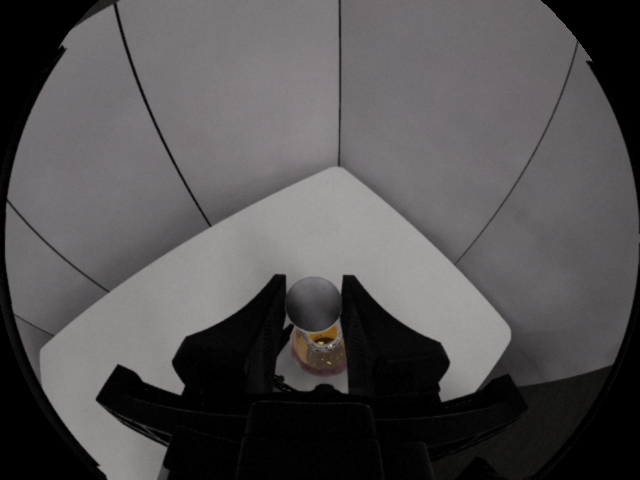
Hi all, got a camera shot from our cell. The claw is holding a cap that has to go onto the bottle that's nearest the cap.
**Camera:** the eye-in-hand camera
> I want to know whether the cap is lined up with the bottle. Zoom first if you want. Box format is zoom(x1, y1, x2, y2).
zoom(260, 260, 370, 370)
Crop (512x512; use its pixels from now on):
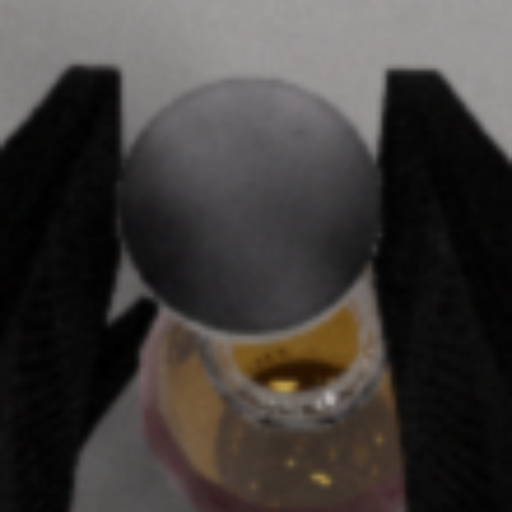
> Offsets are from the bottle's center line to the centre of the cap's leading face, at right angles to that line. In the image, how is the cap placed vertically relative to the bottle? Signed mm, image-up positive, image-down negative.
+6.0 mm
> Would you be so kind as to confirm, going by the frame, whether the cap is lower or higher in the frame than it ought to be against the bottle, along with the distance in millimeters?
Higher, 6.0 mm
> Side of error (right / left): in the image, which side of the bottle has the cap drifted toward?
Left
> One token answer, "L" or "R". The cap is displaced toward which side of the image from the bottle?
L
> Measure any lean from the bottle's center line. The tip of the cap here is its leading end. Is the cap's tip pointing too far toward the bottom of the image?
No
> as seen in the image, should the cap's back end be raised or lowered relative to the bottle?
it should be raised.
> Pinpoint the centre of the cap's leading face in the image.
(251, 222)
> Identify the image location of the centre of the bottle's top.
(293, 315)
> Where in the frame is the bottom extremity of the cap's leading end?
(251, 343)
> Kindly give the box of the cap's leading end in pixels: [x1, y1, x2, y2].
[129, 106, 374, 343]
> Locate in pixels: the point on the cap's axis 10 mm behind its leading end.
(249, 204)
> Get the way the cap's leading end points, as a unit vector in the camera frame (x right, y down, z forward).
[0.00, 0.48, 0.88]
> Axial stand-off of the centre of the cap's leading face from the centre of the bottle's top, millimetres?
Can't tell exactly from nearly end-on: probably 23 to 40 mm. A look from the side would help.
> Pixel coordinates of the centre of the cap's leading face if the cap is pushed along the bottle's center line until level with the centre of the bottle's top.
(262, 276)
